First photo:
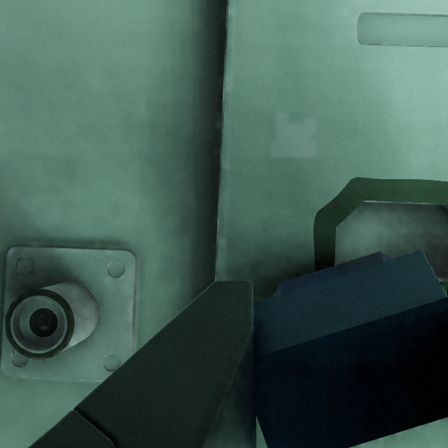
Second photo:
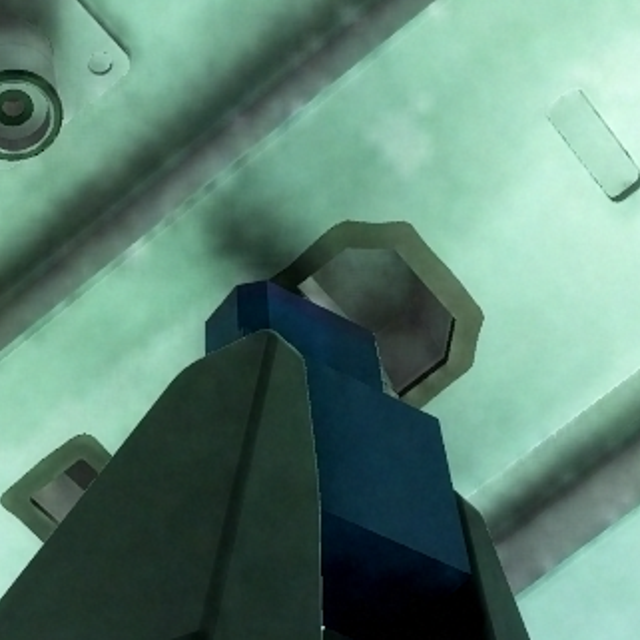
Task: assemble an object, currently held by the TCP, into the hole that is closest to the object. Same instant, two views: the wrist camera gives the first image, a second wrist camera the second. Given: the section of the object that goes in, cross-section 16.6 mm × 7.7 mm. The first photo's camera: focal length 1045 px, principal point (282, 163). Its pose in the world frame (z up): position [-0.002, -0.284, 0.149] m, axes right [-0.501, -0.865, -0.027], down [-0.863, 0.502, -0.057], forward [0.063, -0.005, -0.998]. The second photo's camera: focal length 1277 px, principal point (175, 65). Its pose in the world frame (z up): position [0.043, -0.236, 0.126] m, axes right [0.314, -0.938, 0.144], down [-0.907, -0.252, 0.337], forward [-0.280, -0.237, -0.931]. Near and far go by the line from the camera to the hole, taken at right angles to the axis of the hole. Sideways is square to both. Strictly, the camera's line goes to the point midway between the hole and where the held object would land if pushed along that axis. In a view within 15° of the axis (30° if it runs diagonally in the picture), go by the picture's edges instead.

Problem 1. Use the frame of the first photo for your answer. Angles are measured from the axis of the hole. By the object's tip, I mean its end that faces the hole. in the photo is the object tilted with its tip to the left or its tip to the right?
left

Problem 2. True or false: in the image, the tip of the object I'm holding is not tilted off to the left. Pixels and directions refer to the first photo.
False

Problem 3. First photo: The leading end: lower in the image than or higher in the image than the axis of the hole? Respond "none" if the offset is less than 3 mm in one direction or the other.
Lower

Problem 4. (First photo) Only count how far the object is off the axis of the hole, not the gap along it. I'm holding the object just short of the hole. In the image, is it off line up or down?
down

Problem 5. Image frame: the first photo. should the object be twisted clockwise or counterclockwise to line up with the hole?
clockwise

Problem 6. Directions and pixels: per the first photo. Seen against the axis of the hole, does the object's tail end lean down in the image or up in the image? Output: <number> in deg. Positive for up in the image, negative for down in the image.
-15

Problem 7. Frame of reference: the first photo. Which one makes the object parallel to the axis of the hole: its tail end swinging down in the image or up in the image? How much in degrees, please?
Up, 15°
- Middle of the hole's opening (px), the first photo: (409, 241)
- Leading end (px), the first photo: (339, 296)
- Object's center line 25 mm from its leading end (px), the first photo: (358, 378)
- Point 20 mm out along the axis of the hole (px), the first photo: (427, 244)
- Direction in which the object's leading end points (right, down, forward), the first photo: [-0.02, -0.20, 0.98]
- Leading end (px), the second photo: (298, 331)
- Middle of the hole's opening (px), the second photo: (388, 315)
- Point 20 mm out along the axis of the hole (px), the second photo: (456, 433)
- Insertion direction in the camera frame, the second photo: [-0.14, -0.34, 0.93]
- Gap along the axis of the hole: 5.6 mm
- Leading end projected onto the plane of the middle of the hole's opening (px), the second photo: (285, 302)
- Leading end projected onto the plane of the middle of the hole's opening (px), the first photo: (338, 293)

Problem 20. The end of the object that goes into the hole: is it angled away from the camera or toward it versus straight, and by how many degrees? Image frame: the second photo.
Toward the camera, 7°
